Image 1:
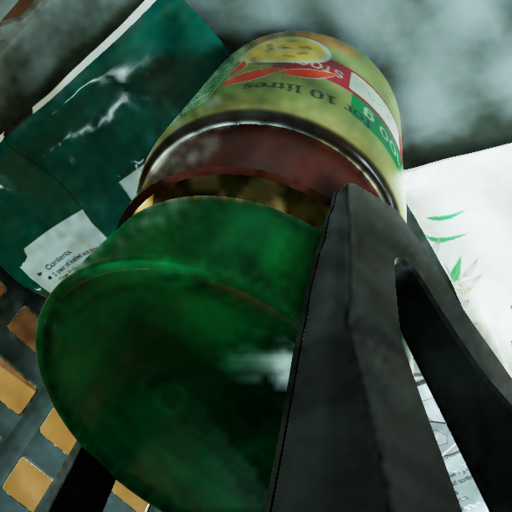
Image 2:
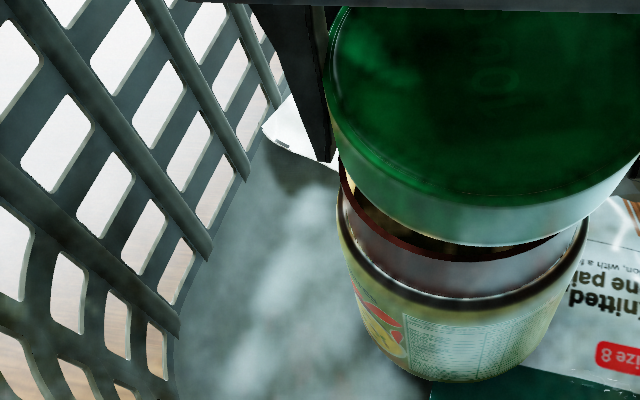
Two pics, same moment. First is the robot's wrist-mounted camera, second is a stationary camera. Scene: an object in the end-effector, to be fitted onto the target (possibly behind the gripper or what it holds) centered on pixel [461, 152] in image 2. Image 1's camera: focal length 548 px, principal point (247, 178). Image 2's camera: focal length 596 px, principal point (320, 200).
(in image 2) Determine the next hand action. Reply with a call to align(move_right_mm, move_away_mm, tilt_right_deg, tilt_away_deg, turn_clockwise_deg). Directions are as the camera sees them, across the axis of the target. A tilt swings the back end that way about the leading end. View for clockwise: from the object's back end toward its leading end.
align(-3.0, -4.7, -3, 7, 0)
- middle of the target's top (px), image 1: (244, 288)
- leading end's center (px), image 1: (241, 340)
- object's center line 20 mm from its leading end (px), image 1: (199, 422)
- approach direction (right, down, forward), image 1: [0.22, -0.51, 0.83]
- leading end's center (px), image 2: (478, 111)
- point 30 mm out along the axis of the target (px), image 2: (467, 56)
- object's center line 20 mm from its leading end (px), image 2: (488, 53)
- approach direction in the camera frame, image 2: [0.15, 0.56, 0.82]
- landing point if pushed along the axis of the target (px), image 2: (475, 137)
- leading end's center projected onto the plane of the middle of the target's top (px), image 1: (251, 308)
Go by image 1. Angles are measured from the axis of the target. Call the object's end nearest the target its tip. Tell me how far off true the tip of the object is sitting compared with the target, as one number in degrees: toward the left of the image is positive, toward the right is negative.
-8°
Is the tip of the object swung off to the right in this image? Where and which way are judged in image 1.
Yes.
